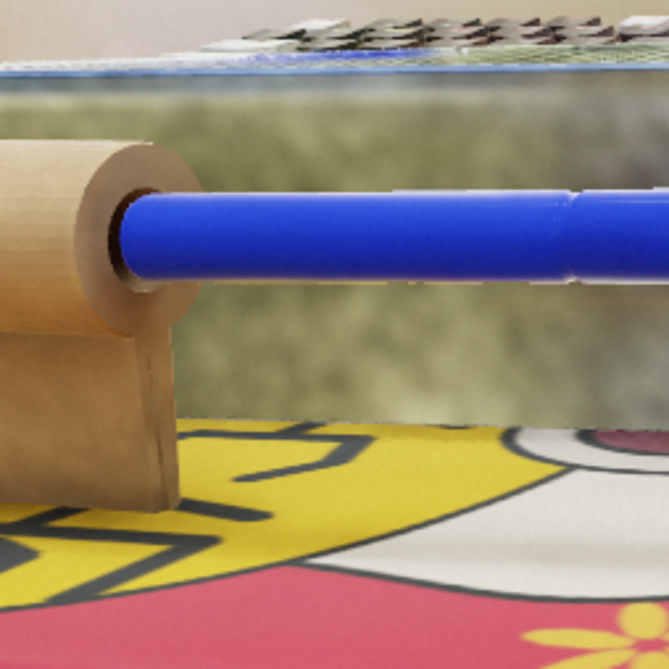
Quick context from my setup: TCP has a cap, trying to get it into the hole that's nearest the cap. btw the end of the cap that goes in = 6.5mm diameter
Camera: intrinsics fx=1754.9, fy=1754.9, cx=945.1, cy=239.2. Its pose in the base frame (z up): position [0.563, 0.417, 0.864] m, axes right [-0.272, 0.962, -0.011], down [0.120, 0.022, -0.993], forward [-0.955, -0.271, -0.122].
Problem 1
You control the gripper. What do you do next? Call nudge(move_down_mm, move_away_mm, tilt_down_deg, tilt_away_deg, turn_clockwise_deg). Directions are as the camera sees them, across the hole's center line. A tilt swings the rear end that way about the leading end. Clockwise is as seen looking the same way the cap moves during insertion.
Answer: nudge(0.1, 2.8, 2, -6, 0)
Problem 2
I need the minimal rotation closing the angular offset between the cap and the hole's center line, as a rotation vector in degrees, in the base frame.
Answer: [-1, 0, -6]
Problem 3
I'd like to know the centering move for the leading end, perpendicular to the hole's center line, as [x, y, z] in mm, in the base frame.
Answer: [-2.7, 0.0, -0.5]
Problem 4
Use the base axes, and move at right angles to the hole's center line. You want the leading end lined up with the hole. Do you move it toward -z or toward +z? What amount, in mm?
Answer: -z, 0.5 mm
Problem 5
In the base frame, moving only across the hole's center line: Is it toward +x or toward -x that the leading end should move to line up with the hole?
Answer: -x
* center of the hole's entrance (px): [146, 239]
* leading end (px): [145, 238]
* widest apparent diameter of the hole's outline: 106 px
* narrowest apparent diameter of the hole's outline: 75 px
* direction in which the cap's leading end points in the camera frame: [-0.98, 0.00, 0.17]
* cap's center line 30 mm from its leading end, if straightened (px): [506, 247]
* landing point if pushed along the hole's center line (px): [120, 237]
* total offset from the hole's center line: 2.8 mm
